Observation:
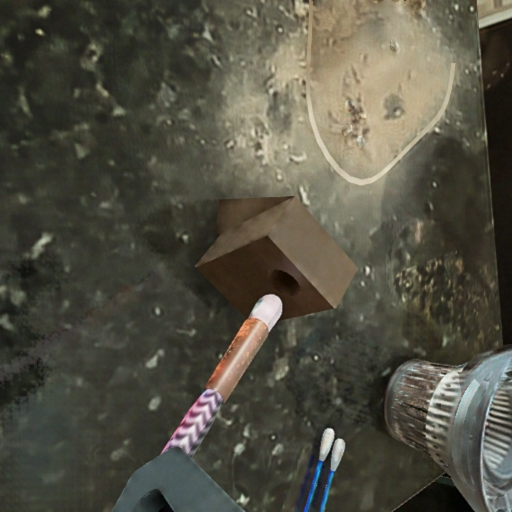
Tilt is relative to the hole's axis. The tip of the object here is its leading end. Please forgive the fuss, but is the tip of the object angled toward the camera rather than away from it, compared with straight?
No

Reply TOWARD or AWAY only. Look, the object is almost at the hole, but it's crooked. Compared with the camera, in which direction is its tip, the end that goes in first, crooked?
AWAY

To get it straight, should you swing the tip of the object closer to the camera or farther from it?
closer

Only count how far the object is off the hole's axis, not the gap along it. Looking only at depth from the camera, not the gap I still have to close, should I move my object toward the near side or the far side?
Toward the near side.

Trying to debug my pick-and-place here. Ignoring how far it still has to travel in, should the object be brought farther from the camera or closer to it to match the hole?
Closer

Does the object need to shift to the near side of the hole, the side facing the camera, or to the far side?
near
